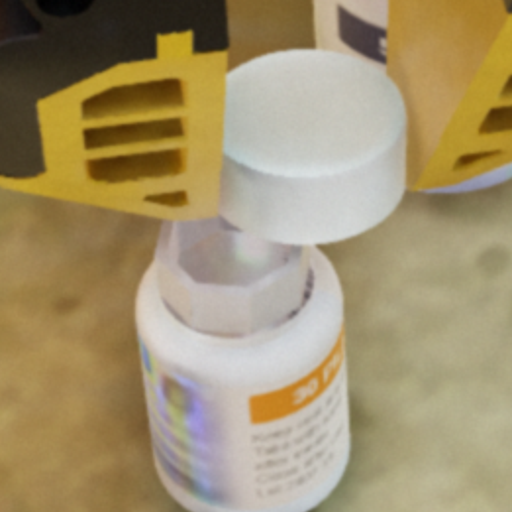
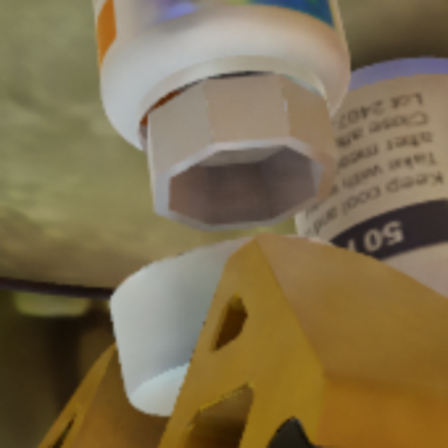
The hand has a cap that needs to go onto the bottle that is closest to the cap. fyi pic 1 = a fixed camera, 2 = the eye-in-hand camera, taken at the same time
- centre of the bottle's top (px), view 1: (232, 239)
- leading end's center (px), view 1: (305, 181)
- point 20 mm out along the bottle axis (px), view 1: (222, 123)
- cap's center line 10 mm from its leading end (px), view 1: (304, 115)
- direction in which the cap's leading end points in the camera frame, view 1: [0.05, 0.73, 0.68]
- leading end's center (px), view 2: (226, 280)
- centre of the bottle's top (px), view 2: (243, 188)
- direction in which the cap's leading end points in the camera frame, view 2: [-0.21, -0.82, 0.53]
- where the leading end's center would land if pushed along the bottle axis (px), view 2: (219, 236)
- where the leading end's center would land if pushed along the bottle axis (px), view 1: (307, 209)
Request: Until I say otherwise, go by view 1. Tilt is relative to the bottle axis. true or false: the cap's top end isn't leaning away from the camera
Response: false
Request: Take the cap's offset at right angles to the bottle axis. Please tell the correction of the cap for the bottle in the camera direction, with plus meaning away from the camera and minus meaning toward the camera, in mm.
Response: -4 mm
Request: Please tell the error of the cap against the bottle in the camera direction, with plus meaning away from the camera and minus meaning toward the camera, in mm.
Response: +4 mm
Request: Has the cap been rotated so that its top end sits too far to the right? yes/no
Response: yes
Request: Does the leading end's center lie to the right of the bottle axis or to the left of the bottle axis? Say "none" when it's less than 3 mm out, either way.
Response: right
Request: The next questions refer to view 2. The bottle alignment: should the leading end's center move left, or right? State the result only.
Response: right
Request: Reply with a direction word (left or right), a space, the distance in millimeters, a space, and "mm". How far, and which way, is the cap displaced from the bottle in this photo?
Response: left 3 mm
